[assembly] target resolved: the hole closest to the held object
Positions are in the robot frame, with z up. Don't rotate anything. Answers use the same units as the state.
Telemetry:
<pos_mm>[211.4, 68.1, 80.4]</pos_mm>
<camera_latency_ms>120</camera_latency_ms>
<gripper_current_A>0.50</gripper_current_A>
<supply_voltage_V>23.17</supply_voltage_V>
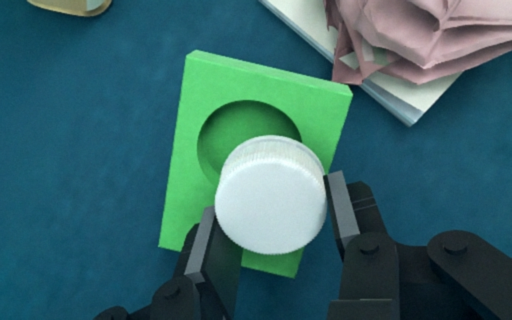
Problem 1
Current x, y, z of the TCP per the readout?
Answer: [211.4, 68.1, 80.4]
